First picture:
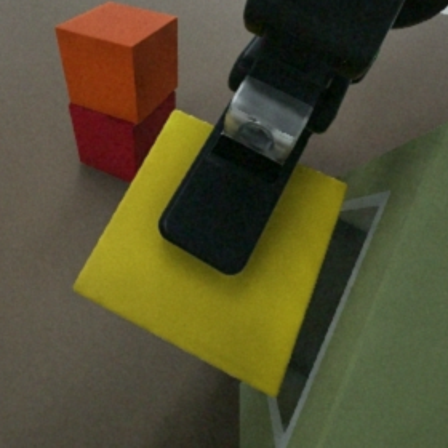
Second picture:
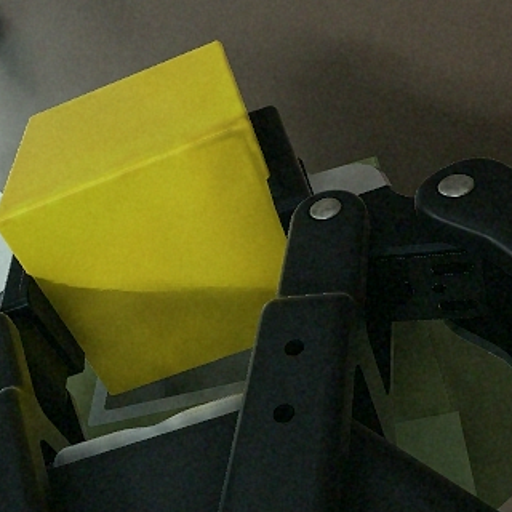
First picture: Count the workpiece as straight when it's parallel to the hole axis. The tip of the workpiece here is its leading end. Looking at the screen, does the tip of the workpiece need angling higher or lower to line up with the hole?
Lower
